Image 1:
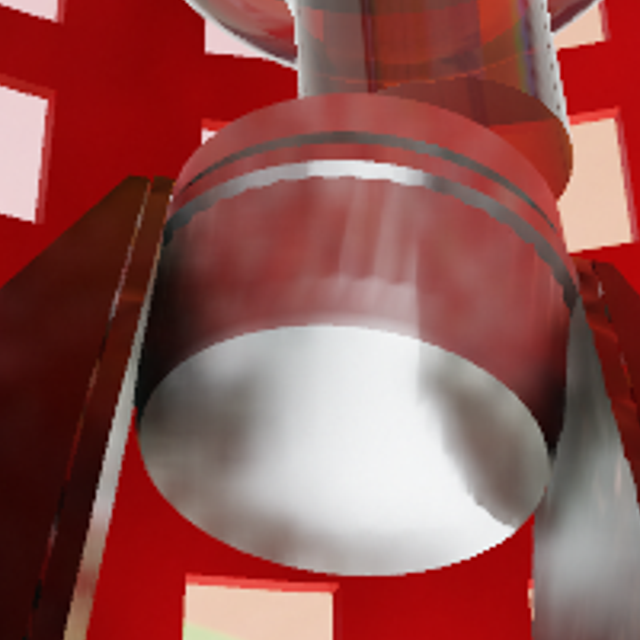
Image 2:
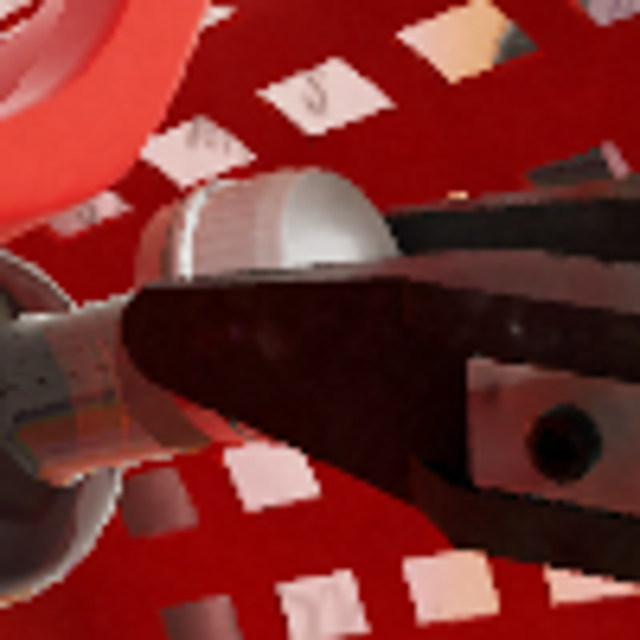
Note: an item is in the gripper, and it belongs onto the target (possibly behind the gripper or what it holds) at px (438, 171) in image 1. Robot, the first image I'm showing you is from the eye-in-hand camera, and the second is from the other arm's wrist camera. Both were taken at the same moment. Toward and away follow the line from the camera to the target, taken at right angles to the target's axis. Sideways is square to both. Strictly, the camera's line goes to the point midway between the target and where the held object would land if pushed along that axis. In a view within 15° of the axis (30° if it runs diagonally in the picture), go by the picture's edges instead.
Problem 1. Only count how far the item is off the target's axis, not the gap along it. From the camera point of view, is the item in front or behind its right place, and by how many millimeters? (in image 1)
Behind, 1.5 mm
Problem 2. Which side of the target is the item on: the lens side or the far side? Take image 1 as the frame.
the far side
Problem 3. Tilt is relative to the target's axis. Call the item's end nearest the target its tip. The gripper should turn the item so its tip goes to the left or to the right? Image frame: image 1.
So the tip goes to the left.
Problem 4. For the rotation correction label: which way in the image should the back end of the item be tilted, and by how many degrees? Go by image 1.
Right, 8°
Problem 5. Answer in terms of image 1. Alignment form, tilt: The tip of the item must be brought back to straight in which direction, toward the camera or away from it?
The tip must be brought back 2° toward the camera.
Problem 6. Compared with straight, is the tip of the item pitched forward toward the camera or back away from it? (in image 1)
The tip is pitched back away from the camera.
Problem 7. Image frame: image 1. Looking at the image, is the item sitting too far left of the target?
Yes
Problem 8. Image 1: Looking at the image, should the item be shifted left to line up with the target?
No
